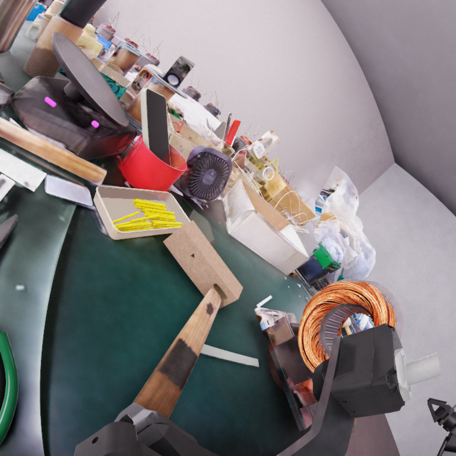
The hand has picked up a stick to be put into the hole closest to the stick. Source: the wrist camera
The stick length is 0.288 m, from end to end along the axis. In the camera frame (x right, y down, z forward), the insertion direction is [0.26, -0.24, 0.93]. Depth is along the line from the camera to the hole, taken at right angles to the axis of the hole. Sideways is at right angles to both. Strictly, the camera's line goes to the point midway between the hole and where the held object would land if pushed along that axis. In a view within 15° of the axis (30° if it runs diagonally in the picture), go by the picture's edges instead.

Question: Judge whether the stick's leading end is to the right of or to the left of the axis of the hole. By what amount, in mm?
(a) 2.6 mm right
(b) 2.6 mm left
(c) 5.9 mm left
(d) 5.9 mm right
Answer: b
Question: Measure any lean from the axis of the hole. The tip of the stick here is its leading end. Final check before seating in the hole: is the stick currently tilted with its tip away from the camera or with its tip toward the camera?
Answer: It is tilted with its tip 3° away from the camera.
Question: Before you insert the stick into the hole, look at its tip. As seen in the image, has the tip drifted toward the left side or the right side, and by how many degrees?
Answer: The left side, 2 degrees
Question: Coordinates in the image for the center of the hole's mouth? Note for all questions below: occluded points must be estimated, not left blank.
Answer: [220, 291]
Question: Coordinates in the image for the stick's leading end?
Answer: [216, 293]
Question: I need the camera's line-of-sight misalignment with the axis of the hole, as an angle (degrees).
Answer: 35°
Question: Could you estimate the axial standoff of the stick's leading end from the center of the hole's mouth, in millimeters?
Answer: 3.6 mm
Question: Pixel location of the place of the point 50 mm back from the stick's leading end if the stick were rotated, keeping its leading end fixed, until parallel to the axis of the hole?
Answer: [203, 314]
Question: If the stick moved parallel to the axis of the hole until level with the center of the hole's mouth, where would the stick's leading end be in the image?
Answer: [217, 291]
